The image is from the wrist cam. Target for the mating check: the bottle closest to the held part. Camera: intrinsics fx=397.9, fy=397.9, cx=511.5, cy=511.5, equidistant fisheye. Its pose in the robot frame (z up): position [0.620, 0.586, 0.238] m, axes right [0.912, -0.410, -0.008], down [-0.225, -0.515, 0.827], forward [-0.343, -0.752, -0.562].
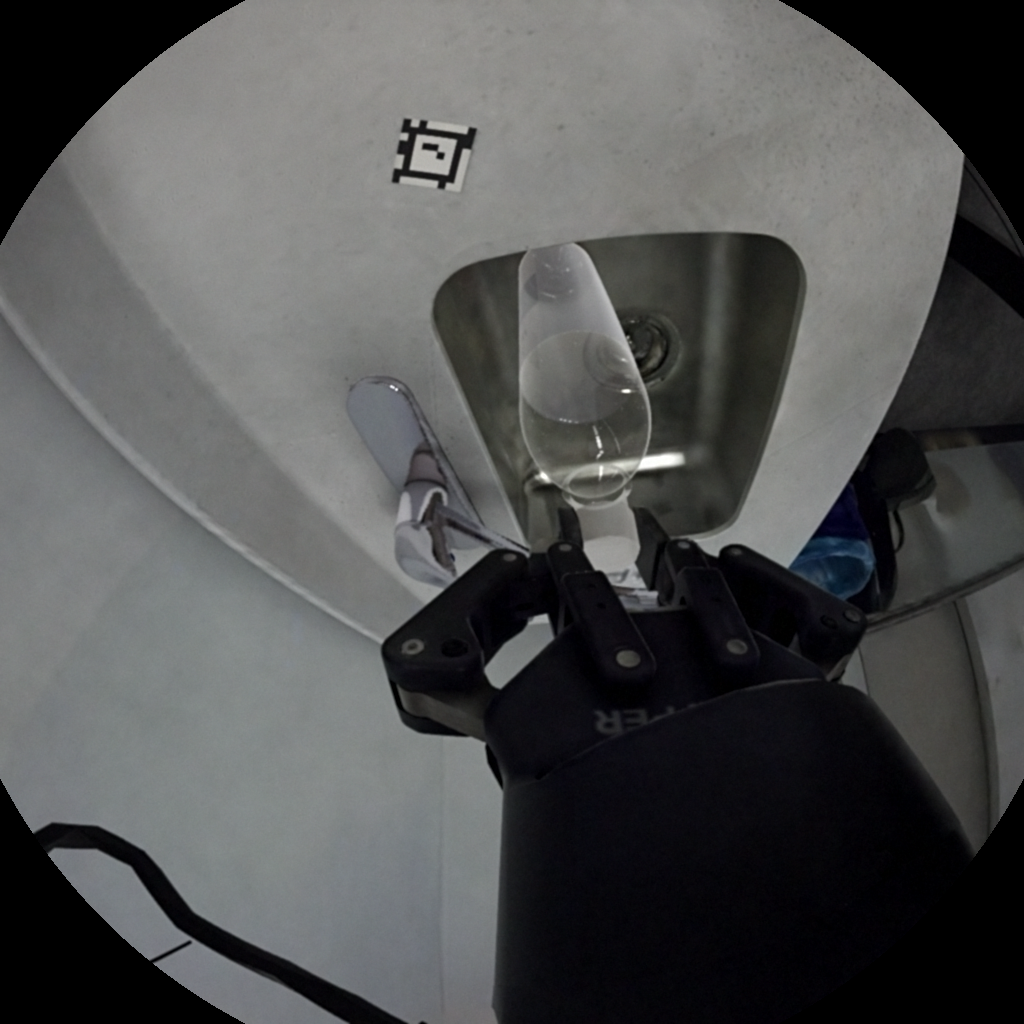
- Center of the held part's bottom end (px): (601, 522)
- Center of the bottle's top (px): (597, 490)
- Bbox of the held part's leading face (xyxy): [568, 501, 634, 541]
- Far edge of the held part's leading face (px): (603, 540)
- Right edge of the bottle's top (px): (632, 485)
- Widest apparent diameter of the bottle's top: 71 px
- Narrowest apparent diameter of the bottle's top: 43 px
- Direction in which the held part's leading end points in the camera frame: [0.02, -0.79, 0.62]
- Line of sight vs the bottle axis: 53.5°
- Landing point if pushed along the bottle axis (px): (596, 490)
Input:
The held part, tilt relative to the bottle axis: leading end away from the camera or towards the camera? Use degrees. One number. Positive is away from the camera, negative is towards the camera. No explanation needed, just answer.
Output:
3.9
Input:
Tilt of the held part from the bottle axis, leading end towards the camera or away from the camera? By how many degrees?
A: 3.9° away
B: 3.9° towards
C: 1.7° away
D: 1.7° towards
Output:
A
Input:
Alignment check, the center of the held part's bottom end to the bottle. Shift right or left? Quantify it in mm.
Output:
Right, 0.2 mm
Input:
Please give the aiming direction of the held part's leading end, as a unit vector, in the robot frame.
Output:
[-0.01, -0.07, -1.00]
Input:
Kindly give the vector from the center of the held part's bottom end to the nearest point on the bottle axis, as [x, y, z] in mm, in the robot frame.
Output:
[0.2, 0.0, 0.0]
